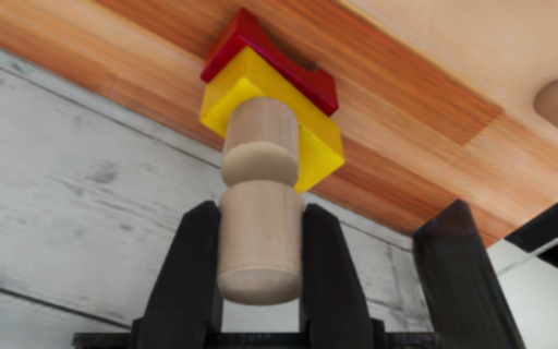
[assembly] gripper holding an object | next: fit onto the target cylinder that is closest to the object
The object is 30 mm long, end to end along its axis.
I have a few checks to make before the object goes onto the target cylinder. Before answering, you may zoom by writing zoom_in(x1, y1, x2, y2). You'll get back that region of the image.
zoom_in(150, 80, 360, 290)
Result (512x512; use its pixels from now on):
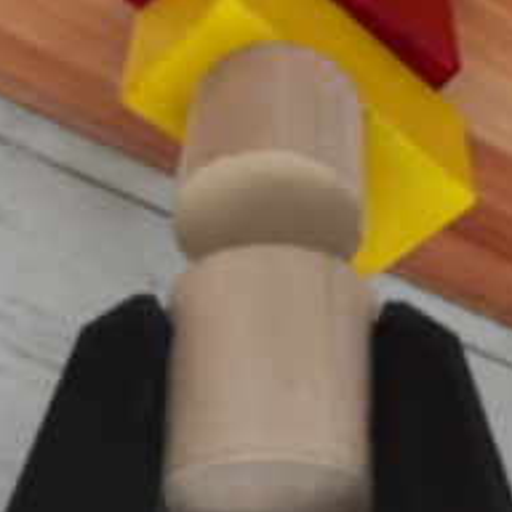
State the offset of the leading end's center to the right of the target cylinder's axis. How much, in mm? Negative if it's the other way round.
1.3
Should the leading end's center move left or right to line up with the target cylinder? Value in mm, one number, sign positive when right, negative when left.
-1.3
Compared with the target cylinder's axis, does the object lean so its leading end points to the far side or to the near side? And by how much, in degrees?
Near side, 11°
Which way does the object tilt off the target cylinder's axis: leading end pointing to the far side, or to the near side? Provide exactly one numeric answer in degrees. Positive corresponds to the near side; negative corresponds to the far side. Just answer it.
11
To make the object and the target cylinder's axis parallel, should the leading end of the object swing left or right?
Right
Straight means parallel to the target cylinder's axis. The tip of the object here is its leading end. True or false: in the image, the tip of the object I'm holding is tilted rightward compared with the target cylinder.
False
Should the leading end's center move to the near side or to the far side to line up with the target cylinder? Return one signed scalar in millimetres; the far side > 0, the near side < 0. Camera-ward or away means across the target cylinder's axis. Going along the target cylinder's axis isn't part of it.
-2.6
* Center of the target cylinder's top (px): [267, 228]
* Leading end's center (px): [271, 303]
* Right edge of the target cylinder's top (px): [364, 234]
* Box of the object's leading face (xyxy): [166, 242, 376, 356]
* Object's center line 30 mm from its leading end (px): [268, 509]
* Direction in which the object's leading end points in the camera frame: [-0.01, -0.80, 0.61]
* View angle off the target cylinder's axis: 41°
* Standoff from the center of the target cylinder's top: 13.0 mm
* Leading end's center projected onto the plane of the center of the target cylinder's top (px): [275, 241]
